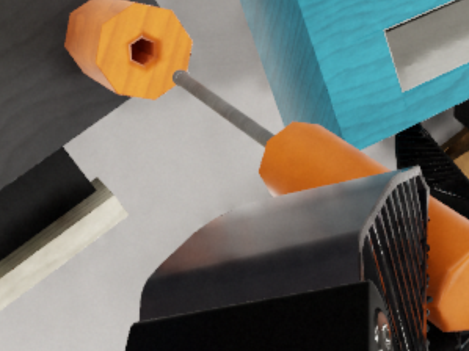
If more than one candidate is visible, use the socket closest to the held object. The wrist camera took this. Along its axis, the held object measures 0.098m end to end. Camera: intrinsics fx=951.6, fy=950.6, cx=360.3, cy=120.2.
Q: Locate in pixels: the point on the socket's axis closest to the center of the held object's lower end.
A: (171, 62)
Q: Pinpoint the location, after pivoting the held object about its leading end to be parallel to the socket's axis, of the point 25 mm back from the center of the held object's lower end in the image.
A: (211, 90)
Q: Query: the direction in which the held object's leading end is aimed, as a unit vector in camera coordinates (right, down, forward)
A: [-0.57, -0.34, 0.74]
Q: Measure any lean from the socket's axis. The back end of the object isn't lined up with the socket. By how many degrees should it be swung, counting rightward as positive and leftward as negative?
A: -10°
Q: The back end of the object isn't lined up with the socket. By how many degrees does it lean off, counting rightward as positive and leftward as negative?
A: +10°
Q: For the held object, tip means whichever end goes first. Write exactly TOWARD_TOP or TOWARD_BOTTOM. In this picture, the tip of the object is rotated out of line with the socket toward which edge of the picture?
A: TOWARD_TOP
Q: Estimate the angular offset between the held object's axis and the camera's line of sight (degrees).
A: 31
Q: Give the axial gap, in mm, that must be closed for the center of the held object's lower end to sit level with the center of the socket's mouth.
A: Can't tell exactly when looking along the axis: roughly 19 to 43 mm. A look from the side would help.
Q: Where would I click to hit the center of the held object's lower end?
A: (177, 75)
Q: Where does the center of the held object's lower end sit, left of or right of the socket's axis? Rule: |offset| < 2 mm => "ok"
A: ok
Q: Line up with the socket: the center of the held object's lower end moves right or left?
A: left
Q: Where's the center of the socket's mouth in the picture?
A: (145, 51)
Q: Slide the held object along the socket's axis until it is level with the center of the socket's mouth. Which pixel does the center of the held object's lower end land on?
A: (150, 63)
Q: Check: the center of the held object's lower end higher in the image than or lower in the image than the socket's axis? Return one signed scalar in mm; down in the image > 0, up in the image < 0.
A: 2.9
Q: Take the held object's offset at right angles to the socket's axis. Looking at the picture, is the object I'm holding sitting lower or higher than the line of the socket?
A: lower
